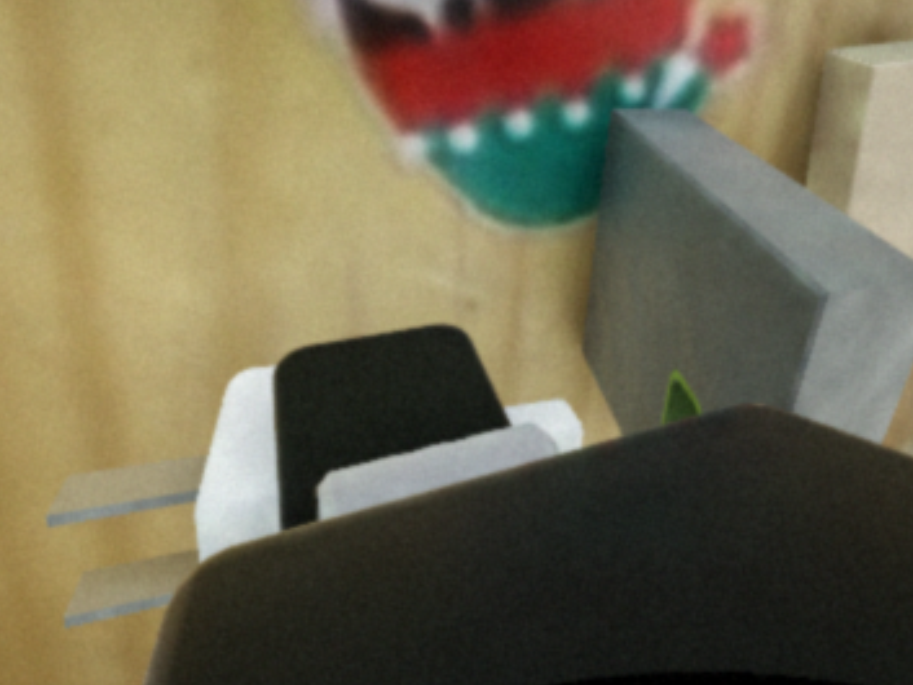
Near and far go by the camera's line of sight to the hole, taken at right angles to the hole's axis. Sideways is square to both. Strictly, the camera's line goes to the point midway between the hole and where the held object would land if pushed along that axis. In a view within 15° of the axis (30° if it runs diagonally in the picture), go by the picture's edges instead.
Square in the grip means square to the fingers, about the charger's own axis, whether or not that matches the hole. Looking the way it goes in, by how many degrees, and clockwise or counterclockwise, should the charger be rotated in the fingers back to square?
It should be rotated 10° clockwise back to square.
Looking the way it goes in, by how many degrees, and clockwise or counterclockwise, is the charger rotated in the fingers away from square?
It's rotated 10° counterclockwise away from square.
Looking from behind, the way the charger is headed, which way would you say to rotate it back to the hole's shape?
Clockwise.
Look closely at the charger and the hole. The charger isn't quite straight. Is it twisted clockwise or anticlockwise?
anticlockwise
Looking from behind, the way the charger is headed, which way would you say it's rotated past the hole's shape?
Counterclockwise.
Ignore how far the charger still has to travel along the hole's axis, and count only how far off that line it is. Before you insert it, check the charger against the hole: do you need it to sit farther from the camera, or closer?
Farther
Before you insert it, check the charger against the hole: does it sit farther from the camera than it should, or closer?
Closer
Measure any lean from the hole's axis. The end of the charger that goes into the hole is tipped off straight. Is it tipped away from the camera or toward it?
away
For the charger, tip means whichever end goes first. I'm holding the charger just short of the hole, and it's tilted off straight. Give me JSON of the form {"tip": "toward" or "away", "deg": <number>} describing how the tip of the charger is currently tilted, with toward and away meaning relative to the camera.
{"tip": "away", "deg": 4}
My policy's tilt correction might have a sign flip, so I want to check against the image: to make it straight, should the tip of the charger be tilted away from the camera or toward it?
The tip should be tilted toward the camera.
